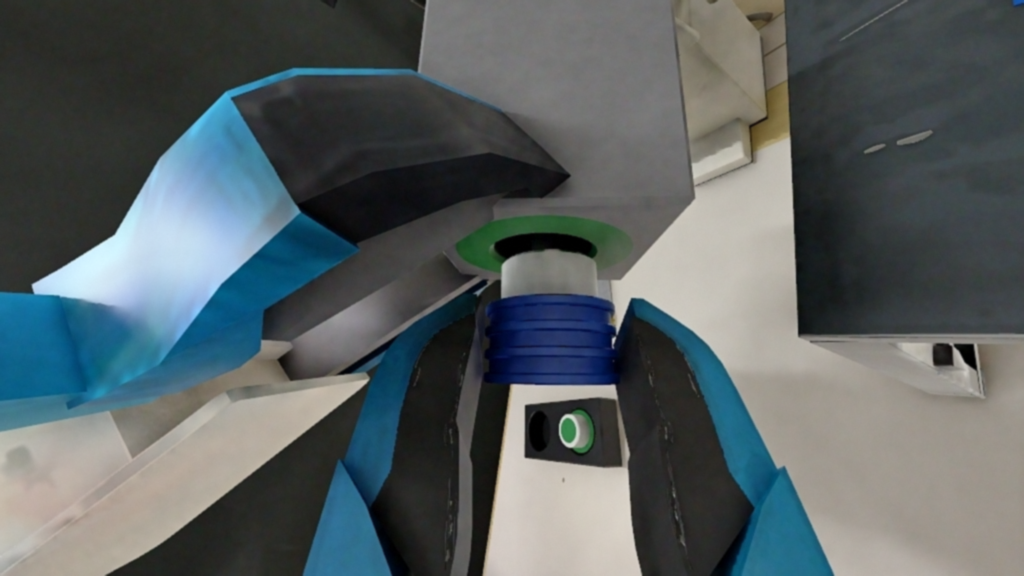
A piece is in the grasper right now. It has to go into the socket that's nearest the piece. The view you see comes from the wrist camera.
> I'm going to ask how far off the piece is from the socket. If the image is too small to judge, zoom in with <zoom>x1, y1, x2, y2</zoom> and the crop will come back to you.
<zoom>400, 170, 630, 400</zoom>
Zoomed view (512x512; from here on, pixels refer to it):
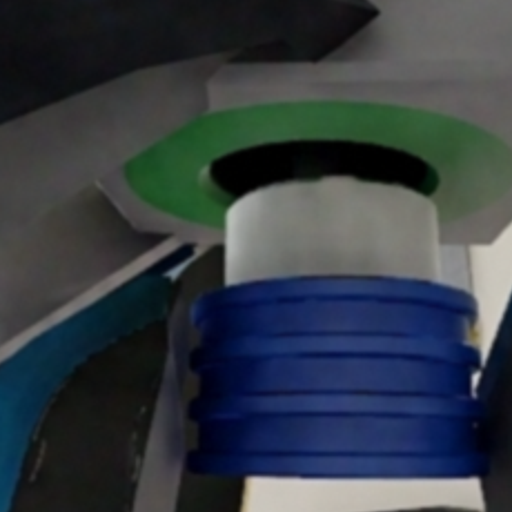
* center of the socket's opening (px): (315, 185)
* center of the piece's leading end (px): (329, 211)
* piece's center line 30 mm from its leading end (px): (333, 408)
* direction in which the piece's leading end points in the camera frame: [0.01, -0.97, 0.25]
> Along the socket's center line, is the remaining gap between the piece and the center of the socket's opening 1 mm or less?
no
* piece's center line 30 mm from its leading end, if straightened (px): (331, 408)
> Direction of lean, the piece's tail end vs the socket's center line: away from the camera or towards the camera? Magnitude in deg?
towards, 0.9°
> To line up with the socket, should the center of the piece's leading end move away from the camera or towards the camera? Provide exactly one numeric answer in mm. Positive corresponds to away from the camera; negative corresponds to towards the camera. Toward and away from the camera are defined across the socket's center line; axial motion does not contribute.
-3.2
